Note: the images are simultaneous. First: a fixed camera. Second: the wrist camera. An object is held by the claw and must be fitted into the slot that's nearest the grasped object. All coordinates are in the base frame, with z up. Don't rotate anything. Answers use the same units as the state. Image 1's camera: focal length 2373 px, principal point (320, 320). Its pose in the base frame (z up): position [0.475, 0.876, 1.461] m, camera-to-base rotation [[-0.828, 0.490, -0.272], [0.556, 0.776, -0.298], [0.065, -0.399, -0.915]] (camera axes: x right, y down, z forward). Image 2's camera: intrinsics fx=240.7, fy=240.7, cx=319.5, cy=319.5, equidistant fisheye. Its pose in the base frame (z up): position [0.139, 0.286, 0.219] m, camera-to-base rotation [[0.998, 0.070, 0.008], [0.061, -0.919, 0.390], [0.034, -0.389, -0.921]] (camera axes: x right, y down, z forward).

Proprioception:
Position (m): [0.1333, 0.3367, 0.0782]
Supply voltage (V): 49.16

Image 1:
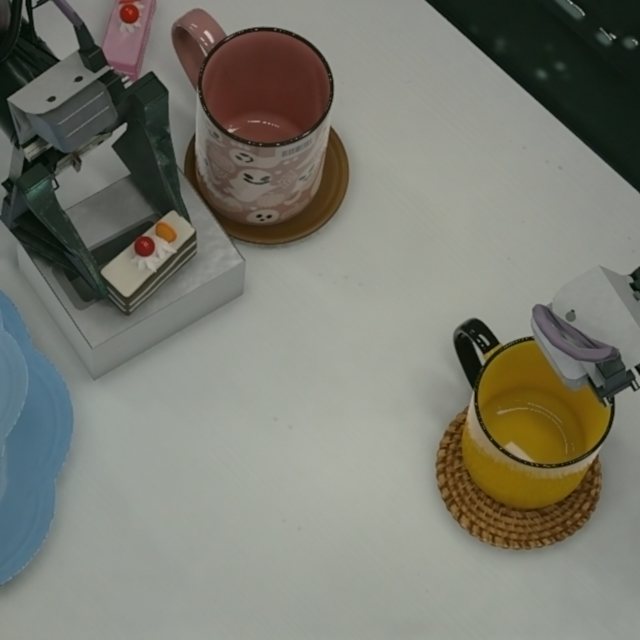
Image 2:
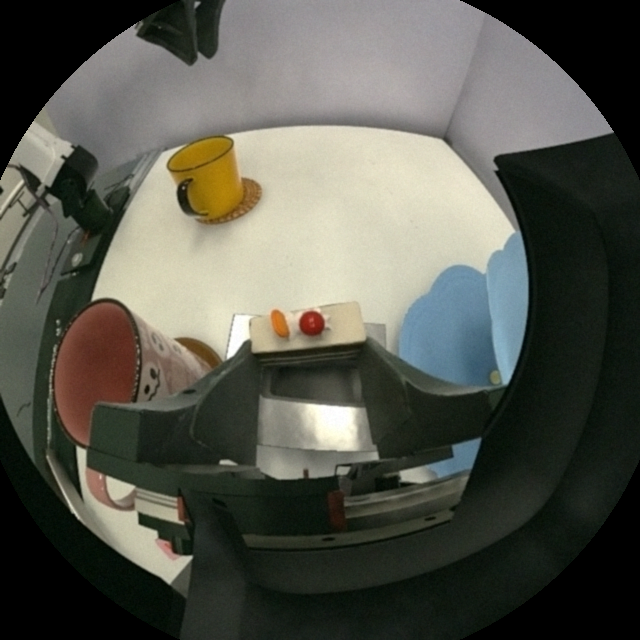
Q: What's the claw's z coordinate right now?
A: 0.0782 m
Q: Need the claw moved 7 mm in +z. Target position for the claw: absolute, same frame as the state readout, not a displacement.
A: [0.1333, 0.3367, 0.0852]
